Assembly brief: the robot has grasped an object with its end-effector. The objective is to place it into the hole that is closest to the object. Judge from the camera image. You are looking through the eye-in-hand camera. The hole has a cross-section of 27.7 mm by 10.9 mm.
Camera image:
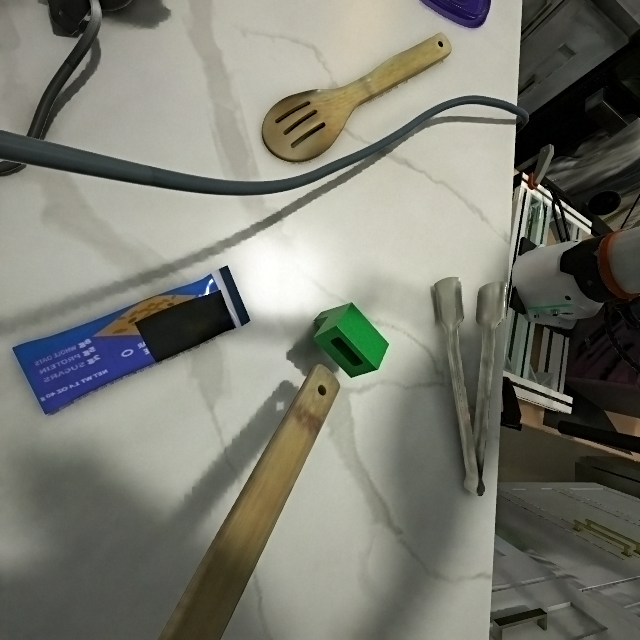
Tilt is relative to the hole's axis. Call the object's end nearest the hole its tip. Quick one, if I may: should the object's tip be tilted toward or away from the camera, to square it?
Toward
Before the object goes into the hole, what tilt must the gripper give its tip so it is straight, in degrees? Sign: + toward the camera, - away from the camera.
+6°
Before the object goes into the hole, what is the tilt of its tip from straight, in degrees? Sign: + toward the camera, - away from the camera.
-6°
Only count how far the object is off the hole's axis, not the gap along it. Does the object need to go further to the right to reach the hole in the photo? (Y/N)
Y
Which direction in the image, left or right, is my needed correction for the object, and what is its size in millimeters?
Right, 4 mm
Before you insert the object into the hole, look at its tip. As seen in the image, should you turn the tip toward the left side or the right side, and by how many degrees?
The right side, 2 degrees
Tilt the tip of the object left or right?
Right
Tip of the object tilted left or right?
Left
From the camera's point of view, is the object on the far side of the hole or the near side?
The far side
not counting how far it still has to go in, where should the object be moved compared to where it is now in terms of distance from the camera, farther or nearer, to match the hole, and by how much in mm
nearer, 19 mm
